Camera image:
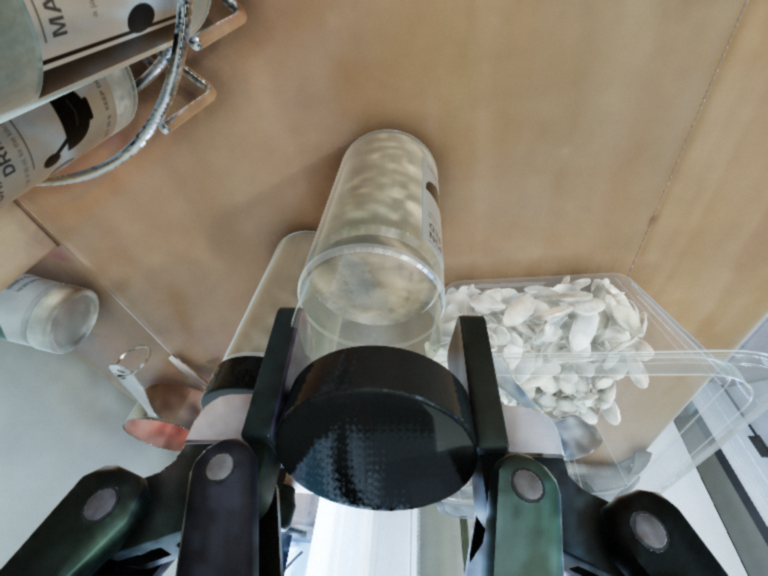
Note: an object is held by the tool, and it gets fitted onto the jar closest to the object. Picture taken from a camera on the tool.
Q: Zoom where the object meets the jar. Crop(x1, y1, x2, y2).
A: crop(170, 206, 540, 576)
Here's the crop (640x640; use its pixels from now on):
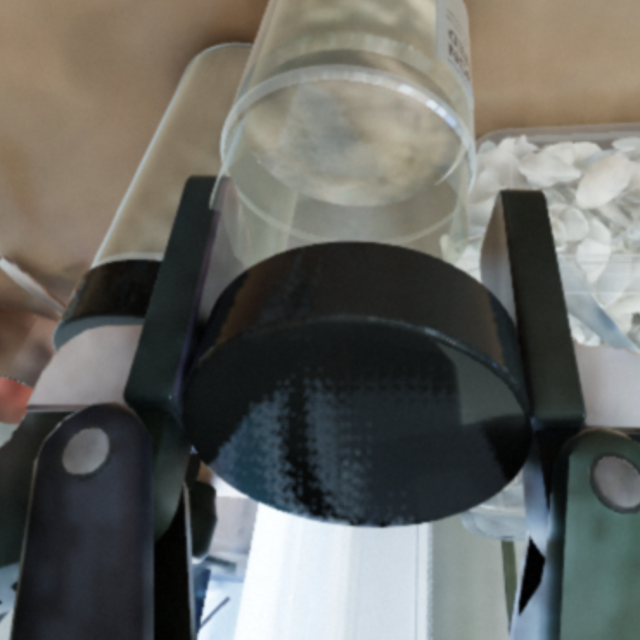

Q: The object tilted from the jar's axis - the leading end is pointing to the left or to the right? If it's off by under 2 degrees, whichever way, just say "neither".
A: neither

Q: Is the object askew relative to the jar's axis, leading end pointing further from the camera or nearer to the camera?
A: further

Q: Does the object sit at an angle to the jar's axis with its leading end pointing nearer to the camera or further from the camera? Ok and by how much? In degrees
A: further, 13 degrees

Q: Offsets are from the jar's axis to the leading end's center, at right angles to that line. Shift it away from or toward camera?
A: Toward

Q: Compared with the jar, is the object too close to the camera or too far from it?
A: Too far

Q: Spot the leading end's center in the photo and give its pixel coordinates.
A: (361, 357)

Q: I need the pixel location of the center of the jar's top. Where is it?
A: (338, 230)

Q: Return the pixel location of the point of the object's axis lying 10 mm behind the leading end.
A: (356, 422)

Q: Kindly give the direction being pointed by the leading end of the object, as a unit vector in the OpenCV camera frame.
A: [0.06, -0.53, 0.84]

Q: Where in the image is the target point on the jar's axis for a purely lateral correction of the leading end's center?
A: (324, 325)

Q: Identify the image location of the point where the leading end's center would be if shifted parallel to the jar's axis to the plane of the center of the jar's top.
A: (371, 264)
